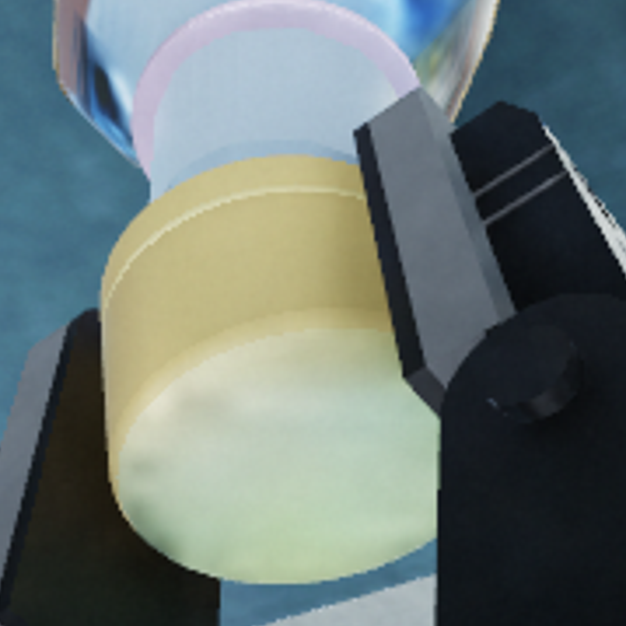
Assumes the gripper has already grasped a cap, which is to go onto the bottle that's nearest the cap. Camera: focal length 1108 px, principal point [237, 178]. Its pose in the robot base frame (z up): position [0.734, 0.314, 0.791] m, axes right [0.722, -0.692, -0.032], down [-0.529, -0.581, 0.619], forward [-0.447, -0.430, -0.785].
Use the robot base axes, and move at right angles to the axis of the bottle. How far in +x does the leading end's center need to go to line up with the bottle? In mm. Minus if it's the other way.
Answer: -1
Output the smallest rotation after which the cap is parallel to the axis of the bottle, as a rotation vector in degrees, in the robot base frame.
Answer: [-4, -7, 0]
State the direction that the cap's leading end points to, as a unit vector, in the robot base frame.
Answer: [-0.12, 0.07, -0.99]
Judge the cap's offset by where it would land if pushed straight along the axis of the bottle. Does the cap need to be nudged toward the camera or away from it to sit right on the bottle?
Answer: Away from it
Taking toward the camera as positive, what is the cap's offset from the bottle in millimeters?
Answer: 3 mm
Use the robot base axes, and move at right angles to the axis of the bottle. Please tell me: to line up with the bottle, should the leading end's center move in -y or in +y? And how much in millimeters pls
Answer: -y, 2 mm
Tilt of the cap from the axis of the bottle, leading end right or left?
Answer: Left
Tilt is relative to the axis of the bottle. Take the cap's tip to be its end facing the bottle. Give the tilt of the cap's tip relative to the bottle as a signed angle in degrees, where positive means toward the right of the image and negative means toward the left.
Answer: -8°
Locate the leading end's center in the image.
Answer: [273, 293]
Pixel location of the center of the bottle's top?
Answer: [279, 244]
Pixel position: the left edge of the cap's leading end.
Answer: [101, 307]
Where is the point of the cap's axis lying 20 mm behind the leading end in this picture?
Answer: [306, 463]
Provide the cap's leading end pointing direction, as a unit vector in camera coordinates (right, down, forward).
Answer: [-0.10, -0.59, 0.80]
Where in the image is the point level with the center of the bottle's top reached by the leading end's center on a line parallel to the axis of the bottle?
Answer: [274, 224]
